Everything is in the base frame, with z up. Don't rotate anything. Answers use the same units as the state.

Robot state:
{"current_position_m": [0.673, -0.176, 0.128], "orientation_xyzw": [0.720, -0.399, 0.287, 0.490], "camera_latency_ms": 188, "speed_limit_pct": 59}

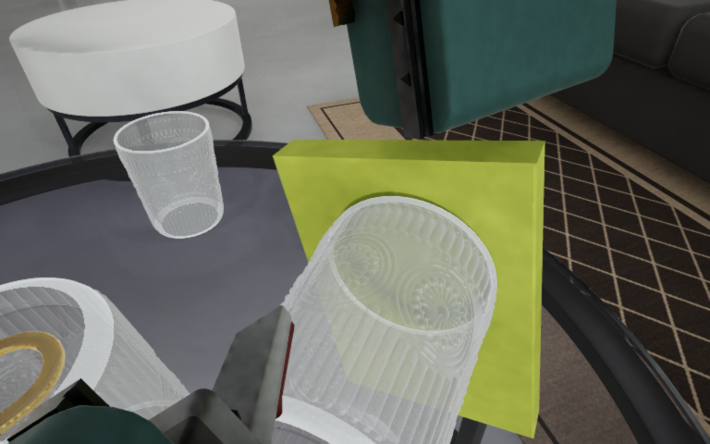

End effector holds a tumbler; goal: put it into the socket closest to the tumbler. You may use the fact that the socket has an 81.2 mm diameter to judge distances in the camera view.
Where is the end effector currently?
[0.673, -0.176, 0.128]

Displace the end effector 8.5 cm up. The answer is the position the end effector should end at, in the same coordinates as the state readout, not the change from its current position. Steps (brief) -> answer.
Now at [0.673, -0.176, 0.128]
Move by [0.000, 0.000, 0.085]
x: 0.673 + 0.000 = 0.673
y: -0.176 + 0.000 = -0.176
z: 0.128 + 0.085 = 0.213
So: [0.673, -0.176, 0.213]

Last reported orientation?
[0.720, -0.399, 0.287, 0.490]
